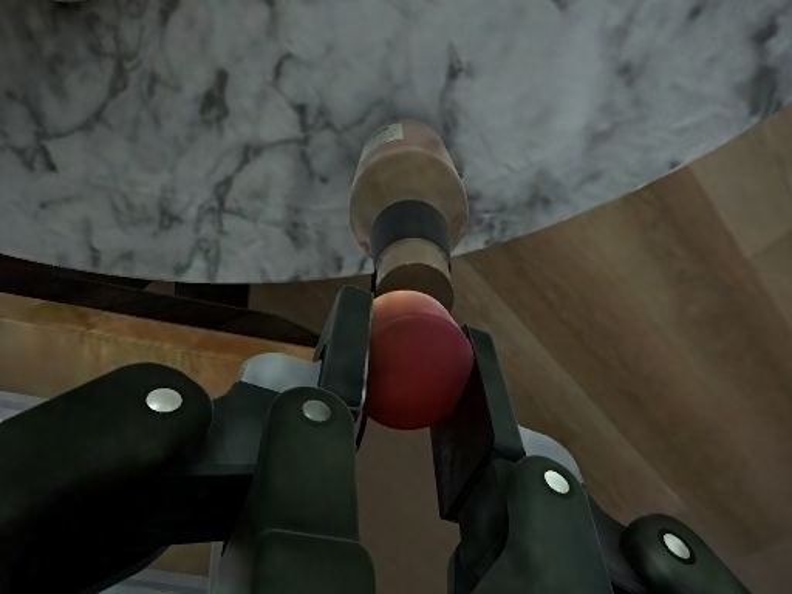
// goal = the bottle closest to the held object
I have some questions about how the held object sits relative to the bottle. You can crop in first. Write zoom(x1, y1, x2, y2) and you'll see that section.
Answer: zoom(260, 150, 500, 390)
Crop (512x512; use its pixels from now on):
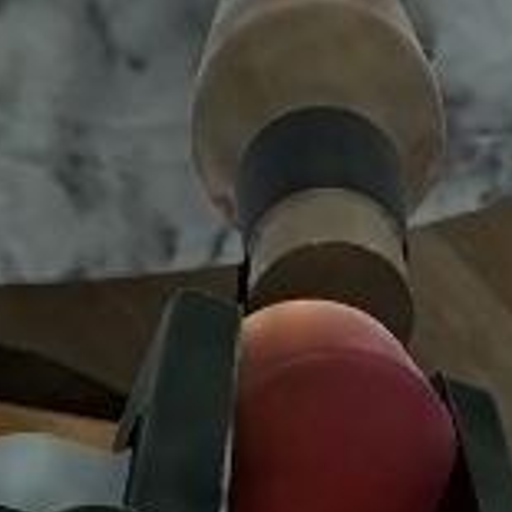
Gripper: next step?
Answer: Swing the held object's tail end 7 degrees to the left and 10 degrees away from the viewer, pivoting on its leading end. Move the held object 3.7 mm to the right. Then guide it straight on.
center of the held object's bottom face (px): (303, 410)
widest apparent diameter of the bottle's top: 169 px
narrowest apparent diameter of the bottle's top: 150 px
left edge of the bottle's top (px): (245, 322)
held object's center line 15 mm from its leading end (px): (323, 465)
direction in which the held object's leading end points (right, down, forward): [-0.12, -0.26, 0.96]
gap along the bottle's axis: 22.4 mm
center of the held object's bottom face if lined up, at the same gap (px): (337, 410)
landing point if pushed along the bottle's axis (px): (300, 318)
